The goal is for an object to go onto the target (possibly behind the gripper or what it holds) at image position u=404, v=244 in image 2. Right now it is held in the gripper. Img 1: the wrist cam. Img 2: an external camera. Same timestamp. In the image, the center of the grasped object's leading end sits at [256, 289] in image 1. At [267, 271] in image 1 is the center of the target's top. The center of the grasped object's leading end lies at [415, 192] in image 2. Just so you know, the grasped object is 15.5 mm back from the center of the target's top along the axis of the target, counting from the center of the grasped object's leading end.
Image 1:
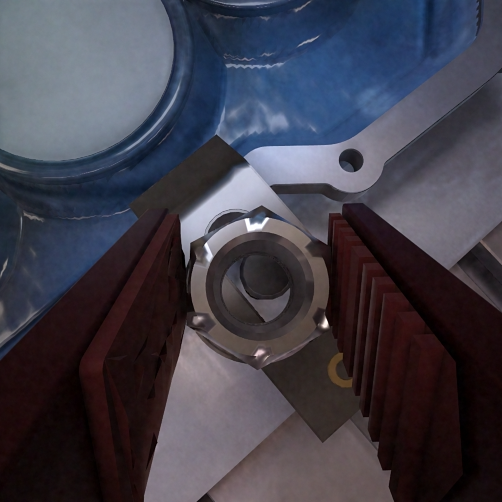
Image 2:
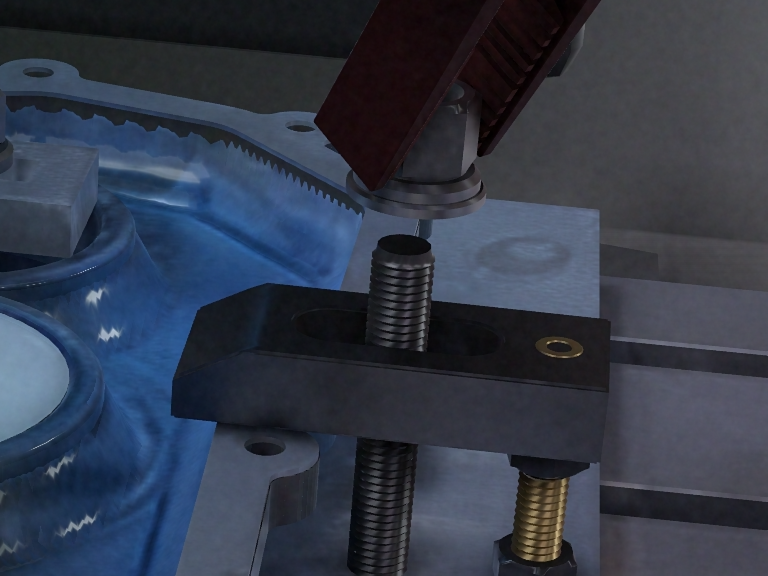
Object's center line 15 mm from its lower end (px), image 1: [258, 287]
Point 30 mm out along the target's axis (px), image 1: [274, 260]
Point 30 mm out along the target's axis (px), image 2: [414, 123]
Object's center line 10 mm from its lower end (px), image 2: [419, 151]
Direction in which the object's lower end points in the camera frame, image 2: [-0.08, 0.91, 0.40]
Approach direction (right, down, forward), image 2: [-0.07, 0.91, 0.40]
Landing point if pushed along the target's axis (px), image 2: [410, 254]
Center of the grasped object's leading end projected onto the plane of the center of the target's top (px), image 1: [255, 290]

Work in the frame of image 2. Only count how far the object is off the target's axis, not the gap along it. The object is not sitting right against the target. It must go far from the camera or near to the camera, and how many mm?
Far from the camera, by 5.7 mm.

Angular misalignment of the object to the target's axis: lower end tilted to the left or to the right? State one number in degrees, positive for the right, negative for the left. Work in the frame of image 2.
-1
